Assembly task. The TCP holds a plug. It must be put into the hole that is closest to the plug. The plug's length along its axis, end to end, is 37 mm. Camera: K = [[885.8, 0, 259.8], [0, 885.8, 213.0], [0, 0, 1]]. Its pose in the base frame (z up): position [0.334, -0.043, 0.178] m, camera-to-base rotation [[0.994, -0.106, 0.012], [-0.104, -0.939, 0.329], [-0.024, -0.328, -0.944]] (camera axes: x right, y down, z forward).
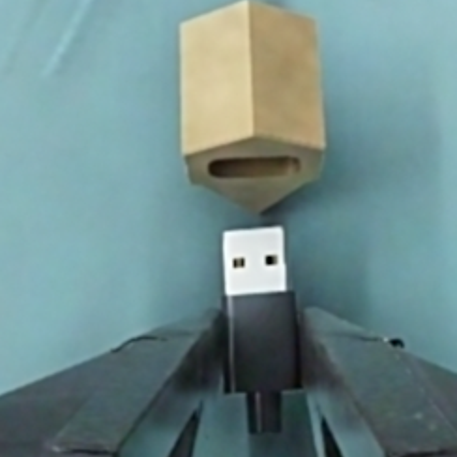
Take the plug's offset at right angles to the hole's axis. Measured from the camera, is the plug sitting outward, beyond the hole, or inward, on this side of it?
Outward

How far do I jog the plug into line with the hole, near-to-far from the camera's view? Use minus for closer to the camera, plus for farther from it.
-8.1 mm

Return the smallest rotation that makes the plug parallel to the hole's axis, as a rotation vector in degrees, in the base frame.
[-5, 0, 0]

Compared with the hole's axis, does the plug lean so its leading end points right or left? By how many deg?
left, 0.6°

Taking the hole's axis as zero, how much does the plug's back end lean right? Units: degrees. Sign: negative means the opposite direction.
0.6

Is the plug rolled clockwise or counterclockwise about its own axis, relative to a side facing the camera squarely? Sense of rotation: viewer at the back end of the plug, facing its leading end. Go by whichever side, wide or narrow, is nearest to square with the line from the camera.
counterclockwise

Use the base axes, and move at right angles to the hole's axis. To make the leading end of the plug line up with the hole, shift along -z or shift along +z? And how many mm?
+z, 8.0 mm

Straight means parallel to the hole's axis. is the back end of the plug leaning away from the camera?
yes

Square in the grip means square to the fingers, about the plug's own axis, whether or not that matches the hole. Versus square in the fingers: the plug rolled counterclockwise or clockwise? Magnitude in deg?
counterclockwise, 9.2°

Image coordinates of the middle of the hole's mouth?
[254, 167]

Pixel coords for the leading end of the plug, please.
[255, 232]

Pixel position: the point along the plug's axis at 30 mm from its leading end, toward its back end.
[263, 394]

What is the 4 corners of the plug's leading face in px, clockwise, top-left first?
[222, 232], [285, 226], [288, 231], [227, 237]

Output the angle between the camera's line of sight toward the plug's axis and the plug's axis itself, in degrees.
77.4°

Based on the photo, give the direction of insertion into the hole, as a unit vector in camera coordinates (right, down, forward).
[-0.04, -0.94, 0.33]

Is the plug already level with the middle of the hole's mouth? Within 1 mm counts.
no

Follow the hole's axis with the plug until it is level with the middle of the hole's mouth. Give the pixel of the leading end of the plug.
[253, 183]
